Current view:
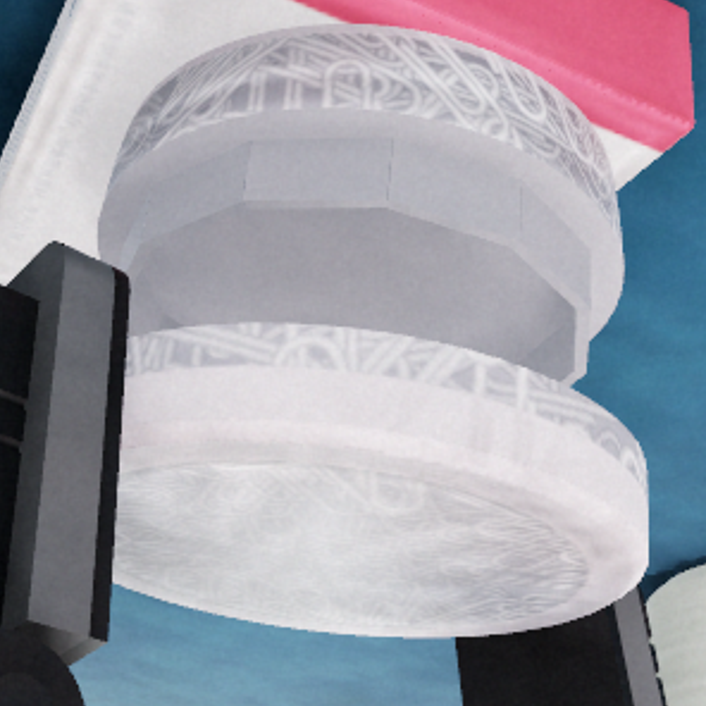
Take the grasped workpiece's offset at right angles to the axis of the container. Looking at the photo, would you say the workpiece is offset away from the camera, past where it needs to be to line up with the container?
No
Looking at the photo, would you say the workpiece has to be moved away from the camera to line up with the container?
Yes
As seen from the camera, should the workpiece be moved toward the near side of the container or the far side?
far
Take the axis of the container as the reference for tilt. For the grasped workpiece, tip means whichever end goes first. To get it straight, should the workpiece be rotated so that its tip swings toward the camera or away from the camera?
Away from the camera
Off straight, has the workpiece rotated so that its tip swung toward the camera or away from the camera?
Toward the camera
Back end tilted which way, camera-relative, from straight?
Away from the camera.
